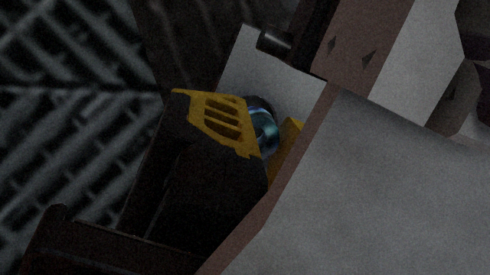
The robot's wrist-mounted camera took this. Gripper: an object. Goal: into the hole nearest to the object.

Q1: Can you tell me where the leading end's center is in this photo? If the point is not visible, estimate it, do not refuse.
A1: (252, 128)

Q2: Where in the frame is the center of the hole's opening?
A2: (250, 122)

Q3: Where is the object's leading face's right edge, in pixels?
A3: (275, 128)

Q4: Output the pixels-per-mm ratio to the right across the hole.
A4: 2.3

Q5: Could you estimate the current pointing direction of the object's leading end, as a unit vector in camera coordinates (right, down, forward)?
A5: [-0.06, -0.31, 0.95]

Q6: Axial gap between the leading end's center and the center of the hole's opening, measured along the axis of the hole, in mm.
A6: Unclear from nearly end-on: probably 12 to 34 mm. A look from the side would help.

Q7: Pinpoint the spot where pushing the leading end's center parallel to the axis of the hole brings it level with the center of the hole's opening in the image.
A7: (245, 123)

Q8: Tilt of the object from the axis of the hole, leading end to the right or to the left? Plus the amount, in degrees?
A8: Unclear from this view: probably between 16° left and 15° right. A closer look or another angle would help.

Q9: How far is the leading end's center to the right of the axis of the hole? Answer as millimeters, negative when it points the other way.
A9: -2.1

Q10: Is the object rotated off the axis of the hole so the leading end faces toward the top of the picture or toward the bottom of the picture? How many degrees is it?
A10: Hard to tell from this view: probably between 20° up and 11° down. A closer look or another angle would help.
